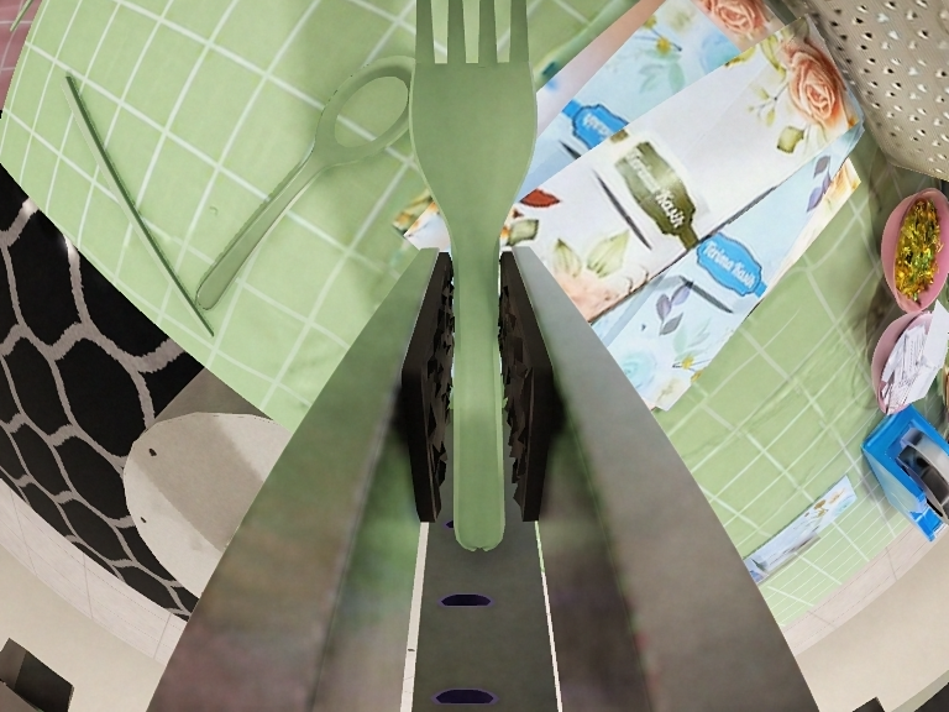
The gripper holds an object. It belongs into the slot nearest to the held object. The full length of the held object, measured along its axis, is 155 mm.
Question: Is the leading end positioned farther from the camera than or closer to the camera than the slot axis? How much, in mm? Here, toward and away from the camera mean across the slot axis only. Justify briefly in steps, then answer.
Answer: Leading end at (479, 548), slot at (466, 600)
Gap along the axis ≈ 16.2 mm
Pushed straight in, it lands at (479, 575)
Its miss has a component of 23.8 px farther from the camera
Scale that way ≈ 2.4 px/mm
Offset = 23.8 / 2.4 = 9.9 mm
Answer: 9.9 mm farther
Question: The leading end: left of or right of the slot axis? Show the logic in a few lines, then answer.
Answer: Leading end at (479, 548), slot at (466, 600)
Gap along the axis ≈ 16.2 mm
Pushed straight in, it lands at (479, 575)
Its miss has a component of 14.7 px right
Scale that way ≈ 2.97 px/mm
Offset = 14.7 / 2.97 = 4.9 mm
Answer: Right
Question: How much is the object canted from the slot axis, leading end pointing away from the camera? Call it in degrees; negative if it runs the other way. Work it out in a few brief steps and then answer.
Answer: If it were straight, the object would be seen about 37° from end-on
It's seen about 36° from end-on
Its back end leans 37 - 36 = 1° closer to the camera, so its leading end points farther from the camera
Answer: 1
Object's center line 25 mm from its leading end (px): (479, 496)
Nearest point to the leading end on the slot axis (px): (464, 574)
